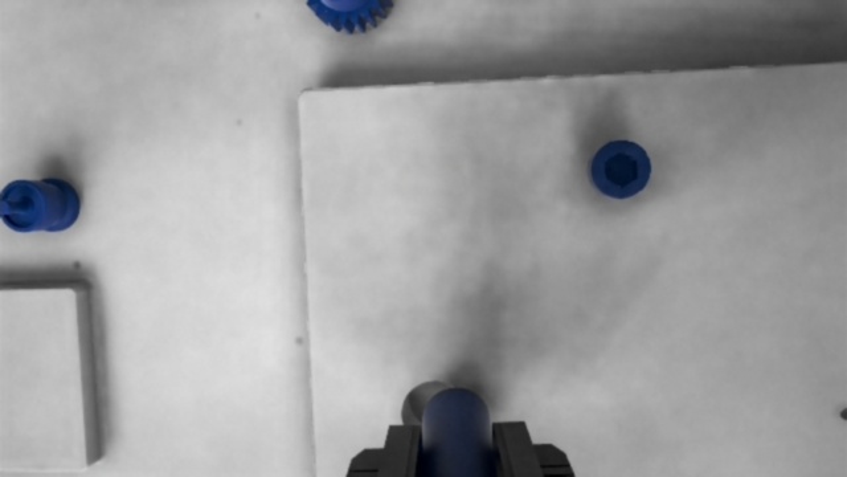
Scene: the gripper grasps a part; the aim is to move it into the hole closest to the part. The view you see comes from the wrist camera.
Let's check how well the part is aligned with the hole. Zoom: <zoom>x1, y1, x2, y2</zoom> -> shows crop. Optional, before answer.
<zoom>350, 257, 570, 477</zoom>
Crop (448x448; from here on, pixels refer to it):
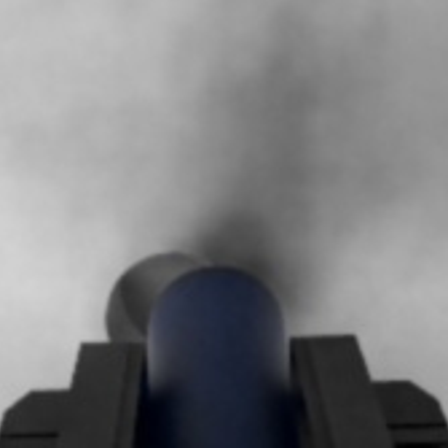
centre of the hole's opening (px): (174, 321)
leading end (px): (216, 328)
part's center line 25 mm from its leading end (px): (221, 437)
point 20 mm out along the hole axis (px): (158, 378)
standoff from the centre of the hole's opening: 3 mm
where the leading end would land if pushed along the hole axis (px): (218, 319)

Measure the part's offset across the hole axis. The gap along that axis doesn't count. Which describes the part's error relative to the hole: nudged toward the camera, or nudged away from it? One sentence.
It's nudged toward the camera.

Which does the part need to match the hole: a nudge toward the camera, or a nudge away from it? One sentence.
It needs a nudge away from the camera.

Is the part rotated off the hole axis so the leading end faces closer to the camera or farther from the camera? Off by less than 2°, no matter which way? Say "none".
closer

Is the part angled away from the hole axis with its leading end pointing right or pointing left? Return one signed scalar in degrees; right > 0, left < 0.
-6.4
